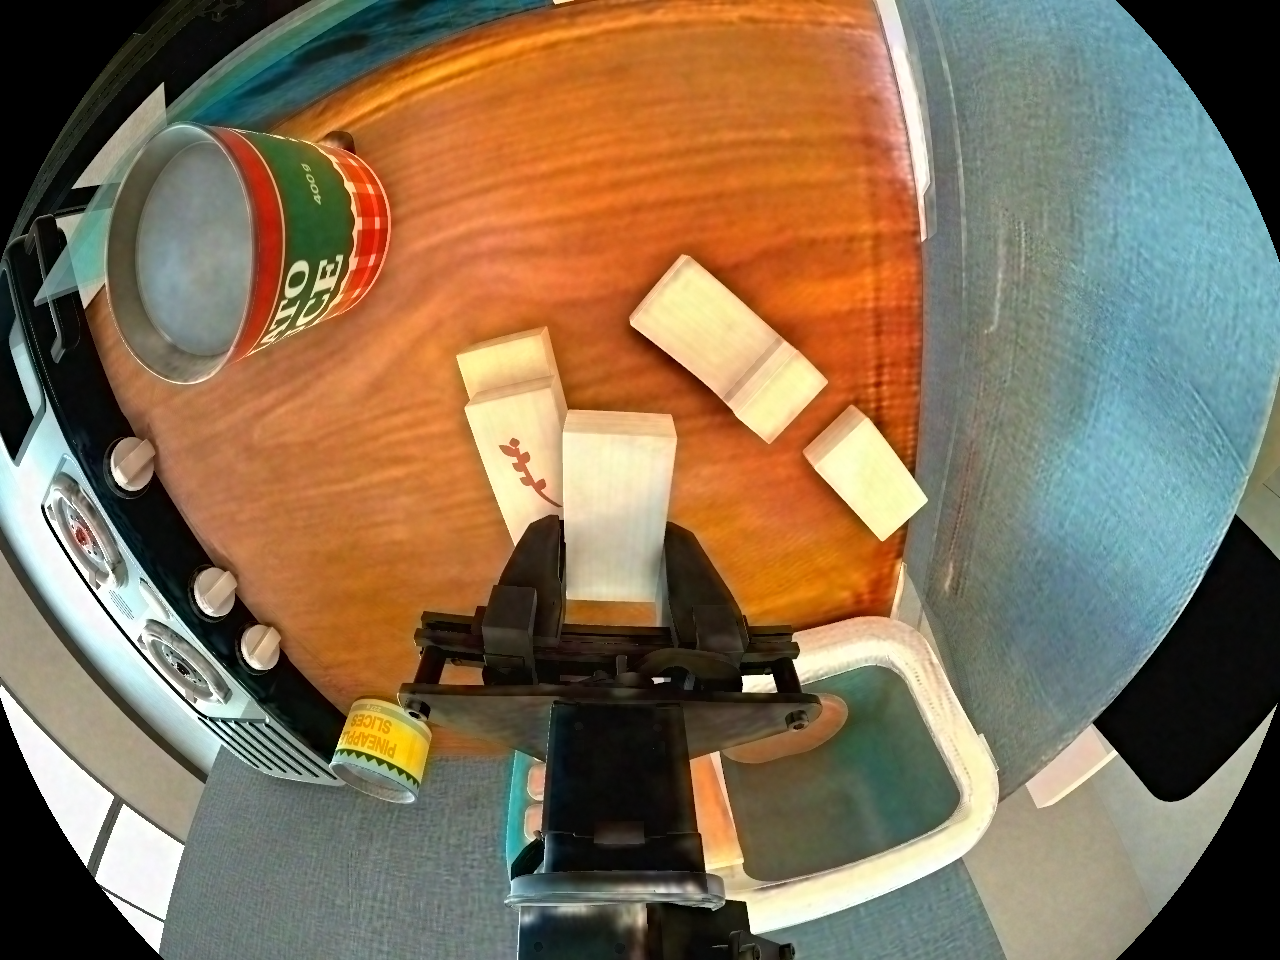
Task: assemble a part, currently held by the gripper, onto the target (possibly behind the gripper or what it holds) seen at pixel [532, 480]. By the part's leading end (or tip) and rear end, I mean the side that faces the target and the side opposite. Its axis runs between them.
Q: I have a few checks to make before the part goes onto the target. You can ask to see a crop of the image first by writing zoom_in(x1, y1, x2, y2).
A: zoom_in(360, 280, 840, 760)
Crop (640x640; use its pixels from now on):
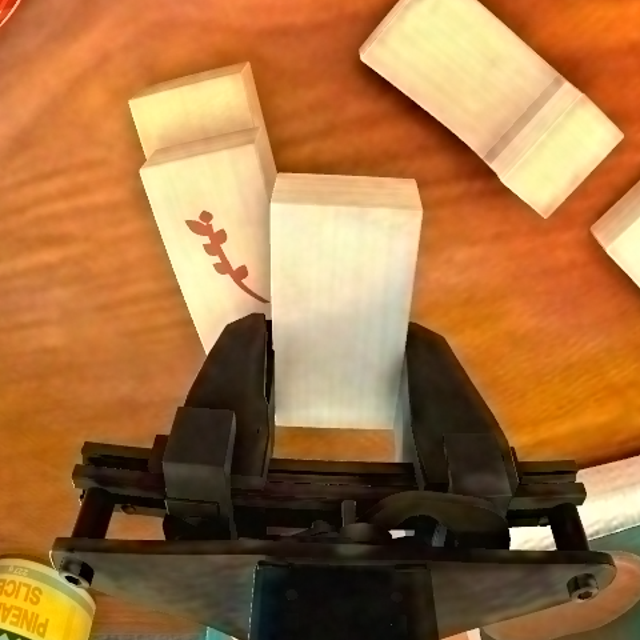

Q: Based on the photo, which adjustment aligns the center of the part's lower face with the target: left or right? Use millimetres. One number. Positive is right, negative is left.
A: -27.5

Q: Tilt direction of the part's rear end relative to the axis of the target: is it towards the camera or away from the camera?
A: away

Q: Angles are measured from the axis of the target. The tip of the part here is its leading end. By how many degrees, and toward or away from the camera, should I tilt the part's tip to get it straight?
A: 2 degrees, away from the camera.

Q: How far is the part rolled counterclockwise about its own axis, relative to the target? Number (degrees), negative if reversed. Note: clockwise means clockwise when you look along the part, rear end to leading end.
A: -14

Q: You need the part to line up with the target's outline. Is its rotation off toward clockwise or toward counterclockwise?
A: It's off toward clockwise.

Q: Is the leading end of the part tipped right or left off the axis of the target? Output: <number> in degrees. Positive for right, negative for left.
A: 0
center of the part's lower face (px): (339, 294)
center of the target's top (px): (229, 267)
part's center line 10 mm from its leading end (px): (339, 319)
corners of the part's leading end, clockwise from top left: (277, 172), (415, 178), (390, 390), (279, 386)
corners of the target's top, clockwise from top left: (136, 169), (256, 142), (313, 352), (210, 368)

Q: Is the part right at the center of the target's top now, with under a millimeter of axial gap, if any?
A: no
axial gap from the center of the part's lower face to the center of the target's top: 11.7 mm
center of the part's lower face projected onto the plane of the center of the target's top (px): (339, 269)
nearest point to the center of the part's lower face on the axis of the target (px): (222, 292)
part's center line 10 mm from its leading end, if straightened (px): (340, 318)
